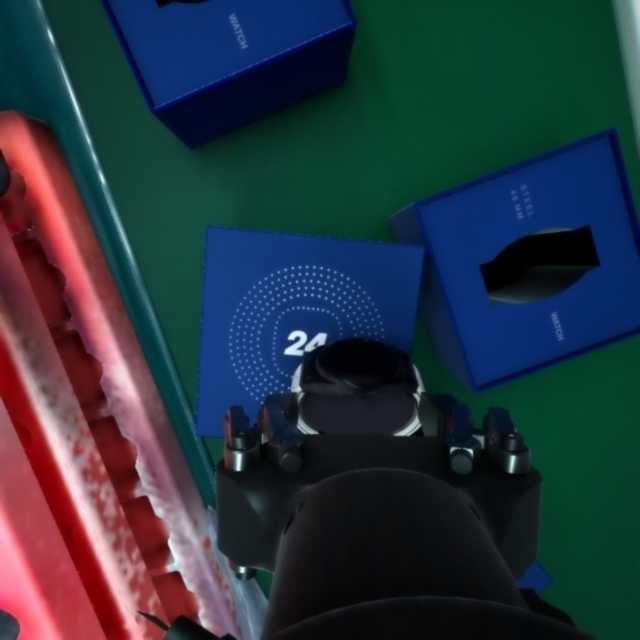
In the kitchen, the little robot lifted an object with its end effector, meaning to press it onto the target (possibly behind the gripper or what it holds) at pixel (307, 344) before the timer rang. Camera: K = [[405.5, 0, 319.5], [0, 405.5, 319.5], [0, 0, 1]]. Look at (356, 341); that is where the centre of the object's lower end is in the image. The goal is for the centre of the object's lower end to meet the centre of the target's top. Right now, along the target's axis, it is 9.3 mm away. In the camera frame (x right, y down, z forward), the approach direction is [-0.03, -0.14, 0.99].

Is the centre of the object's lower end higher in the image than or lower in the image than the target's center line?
higher
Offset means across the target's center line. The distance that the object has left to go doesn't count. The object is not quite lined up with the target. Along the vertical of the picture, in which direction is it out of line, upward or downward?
Upward
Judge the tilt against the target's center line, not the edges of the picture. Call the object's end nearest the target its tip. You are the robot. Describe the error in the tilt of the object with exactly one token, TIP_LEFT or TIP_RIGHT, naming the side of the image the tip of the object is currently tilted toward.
TIP_RIGHT
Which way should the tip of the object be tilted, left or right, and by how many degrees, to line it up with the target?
Left, 4 degrees
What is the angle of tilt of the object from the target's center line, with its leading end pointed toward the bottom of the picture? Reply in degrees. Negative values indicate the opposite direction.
-20
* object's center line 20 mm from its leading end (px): (357, 361)
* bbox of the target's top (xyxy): [194, 224, 426, 452]
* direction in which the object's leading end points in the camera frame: [0.03, -0.48, 0.88]
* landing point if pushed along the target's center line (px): (354, 338)
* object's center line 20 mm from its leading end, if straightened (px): (360, 349)
